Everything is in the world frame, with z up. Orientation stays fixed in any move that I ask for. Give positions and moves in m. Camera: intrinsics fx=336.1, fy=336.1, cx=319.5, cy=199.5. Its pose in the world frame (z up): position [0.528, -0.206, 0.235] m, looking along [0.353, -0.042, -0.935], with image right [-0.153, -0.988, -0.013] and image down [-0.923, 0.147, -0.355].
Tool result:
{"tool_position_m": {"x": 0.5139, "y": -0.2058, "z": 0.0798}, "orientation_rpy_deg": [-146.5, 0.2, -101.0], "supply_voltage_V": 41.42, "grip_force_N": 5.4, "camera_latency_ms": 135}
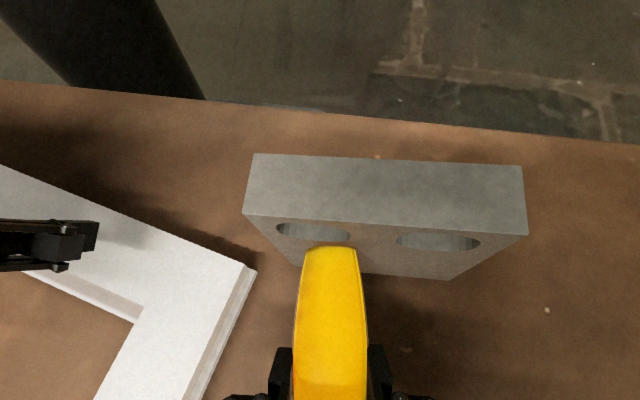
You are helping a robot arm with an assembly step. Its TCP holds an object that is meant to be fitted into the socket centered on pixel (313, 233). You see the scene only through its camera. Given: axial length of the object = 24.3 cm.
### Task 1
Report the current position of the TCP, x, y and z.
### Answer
{"x": 0.5139, "y": -0.2058, "z": 0.0798}
